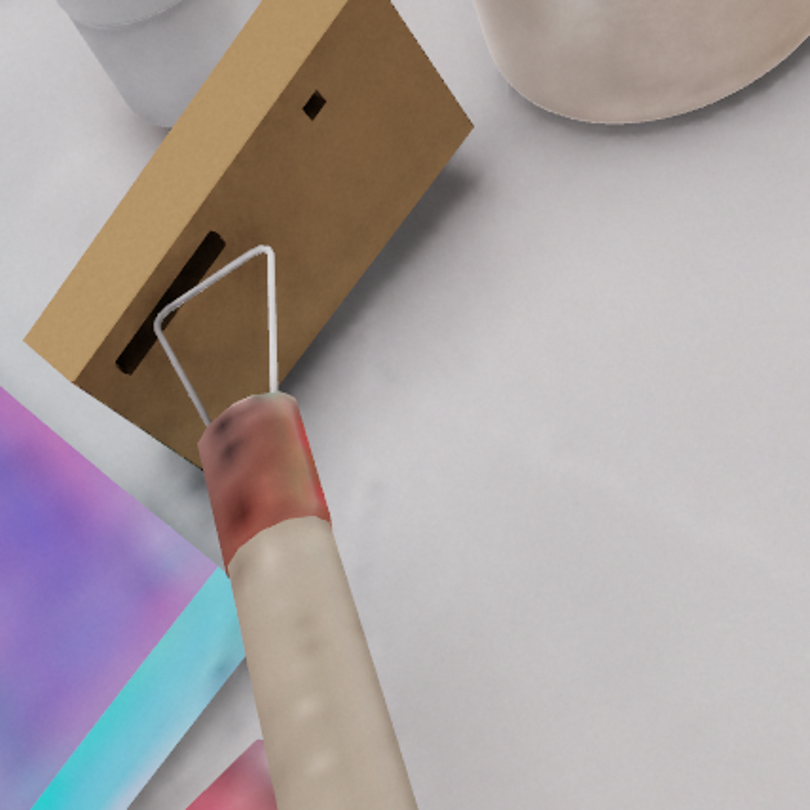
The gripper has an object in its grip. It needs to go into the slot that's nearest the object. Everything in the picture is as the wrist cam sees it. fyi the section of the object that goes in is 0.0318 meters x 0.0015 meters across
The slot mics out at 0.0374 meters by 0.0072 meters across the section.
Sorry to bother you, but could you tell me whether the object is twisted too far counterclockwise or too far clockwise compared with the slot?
Clockwise
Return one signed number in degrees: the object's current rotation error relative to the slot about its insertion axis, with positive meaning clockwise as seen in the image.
7
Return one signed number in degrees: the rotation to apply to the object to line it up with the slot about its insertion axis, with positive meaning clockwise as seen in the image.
-7
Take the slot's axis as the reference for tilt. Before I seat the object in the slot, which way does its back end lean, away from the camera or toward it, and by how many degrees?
Toward the camera, by 20 degrees.
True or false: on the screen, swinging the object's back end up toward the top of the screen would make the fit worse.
False
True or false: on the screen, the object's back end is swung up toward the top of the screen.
False
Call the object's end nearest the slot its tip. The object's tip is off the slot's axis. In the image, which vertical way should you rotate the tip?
Down
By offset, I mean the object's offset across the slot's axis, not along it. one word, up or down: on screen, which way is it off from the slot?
up
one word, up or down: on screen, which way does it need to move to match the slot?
down
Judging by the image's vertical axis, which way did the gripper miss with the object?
Up
